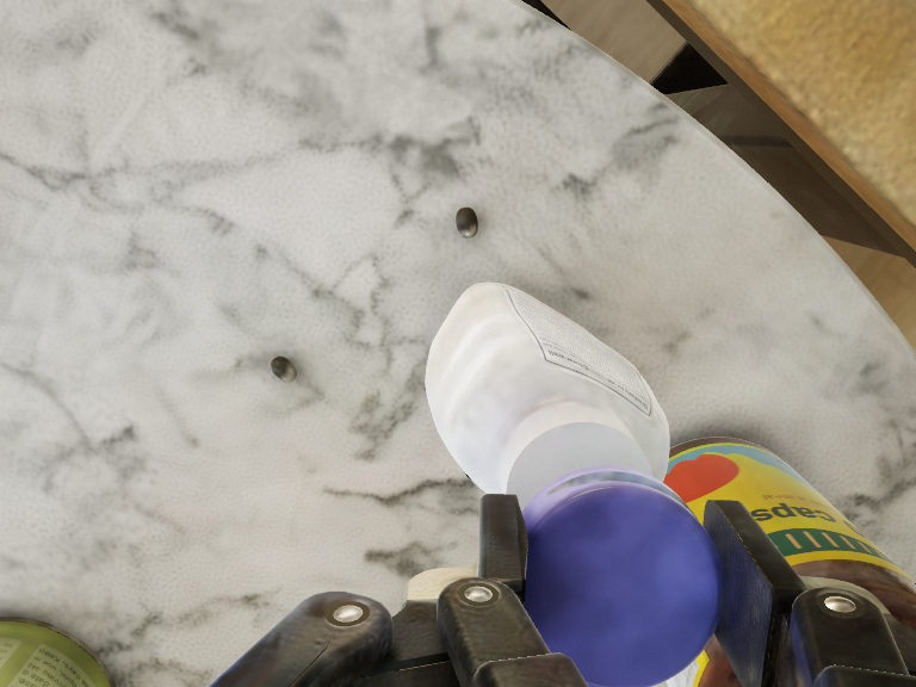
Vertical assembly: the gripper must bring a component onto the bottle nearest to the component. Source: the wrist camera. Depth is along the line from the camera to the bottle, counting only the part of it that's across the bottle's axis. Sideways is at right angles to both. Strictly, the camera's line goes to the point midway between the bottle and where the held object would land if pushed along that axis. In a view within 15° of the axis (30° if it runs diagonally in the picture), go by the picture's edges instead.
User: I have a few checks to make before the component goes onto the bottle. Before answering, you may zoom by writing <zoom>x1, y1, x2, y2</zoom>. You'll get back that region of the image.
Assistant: <zoom>370, 277, 780, 687</zoom>
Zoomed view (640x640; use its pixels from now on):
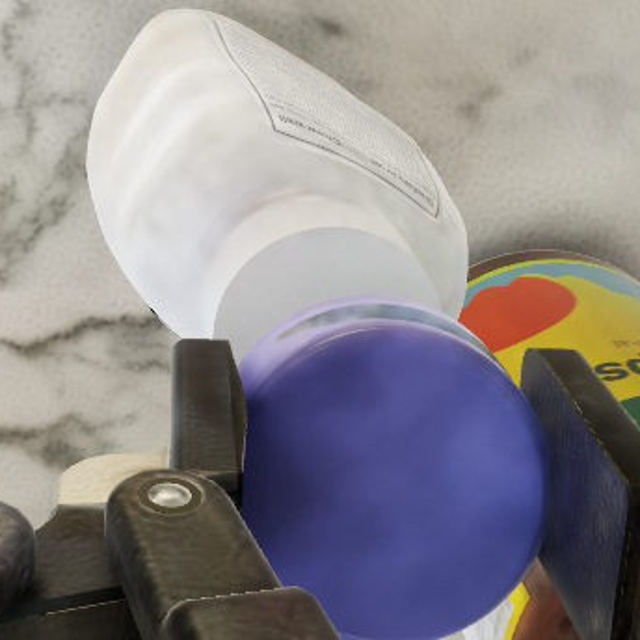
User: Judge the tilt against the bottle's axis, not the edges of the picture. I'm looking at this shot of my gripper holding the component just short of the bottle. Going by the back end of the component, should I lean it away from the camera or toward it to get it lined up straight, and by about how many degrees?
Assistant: Away from the camera, 7°
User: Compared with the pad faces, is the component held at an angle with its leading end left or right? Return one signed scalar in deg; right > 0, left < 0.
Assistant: 0
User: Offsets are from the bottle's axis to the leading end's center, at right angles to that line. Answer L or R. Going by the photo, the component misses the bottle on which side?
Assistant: L
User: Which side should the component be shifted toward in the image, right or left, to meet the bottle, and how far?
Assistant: Right, 0.6 mm
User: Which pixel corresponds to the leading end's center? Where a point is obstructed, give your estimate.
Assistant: [368, 446]
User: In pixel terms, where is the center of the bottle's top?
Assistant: [329, 338]
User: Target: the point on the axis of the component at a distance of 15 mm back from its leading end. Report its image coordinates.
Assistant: [389, 496]
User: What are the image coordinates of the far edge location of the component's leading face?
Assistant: [425, 584]
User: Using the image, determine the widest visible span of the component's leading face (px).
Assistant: 309 px
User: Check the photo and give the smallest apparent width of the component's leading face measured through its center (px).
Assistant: 299 px
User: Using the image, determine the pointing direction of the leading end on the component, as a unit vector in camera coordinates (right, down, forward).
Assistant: [0.01, -0.12, 0.99]
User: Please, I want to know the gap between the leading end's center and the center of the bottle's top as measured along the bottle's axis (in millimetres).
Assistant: 31.1 mm
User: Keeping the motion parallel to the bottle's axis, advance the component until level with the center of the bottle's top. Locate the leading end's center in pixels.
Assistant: [327, 344]
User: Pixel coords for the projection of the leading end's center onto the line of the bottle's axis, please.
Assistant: [370, 439]
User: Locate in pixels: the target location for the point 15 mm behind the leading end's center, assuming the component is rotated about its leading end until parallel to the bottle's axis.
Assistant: [394, 510]
